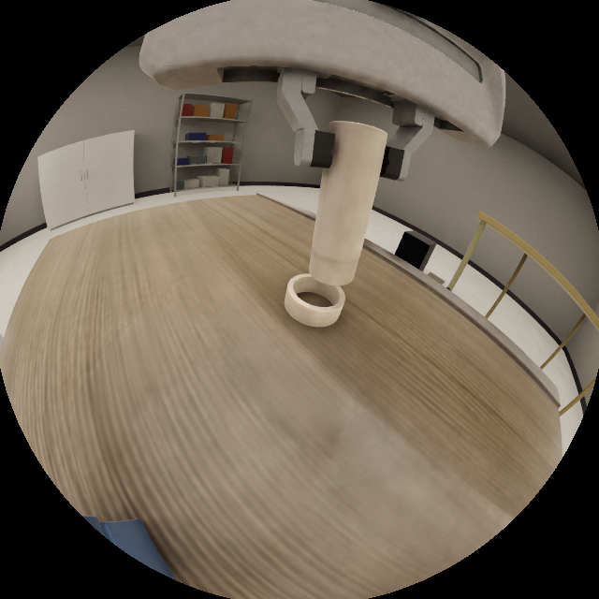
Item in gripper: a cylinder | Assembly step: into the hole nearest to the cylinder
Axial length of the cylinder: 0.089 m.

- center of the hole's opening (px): (317, 290)
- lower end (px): (331, 272)
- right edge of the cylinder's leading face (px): (353, 278)
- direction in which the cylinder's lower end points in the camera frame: [-0.10, 0.76, 0.64]
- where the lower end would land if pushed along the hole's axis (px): (325, 291)
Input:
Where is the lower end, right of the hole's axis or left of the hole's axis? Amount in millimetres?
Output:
right, 5 mm
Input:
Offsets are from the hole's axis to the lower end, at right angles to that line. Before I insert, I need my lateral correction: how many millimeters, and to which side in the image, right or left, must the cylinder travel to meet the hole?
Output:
5 mm, left
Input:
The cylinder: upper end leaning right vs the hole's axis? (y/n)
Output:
no
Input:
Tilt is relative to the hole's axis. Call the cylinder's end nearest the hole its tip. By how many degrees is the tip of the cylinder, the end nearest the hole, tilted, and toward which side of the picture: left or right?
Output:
5° to the right
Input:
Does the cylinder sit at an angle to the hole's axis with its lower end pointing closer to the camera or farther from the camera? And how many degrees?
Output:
farther, 3 degrees
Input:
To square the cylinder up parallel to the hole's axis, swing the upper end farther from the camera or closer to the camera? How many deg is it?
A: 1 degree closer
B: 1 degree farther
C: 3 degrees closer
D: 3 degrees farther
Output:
D
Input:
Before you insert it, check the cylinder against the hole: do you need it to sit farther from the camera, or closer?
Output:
Closer
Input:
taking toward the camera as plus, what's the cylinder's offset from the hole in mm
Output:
-2 mm
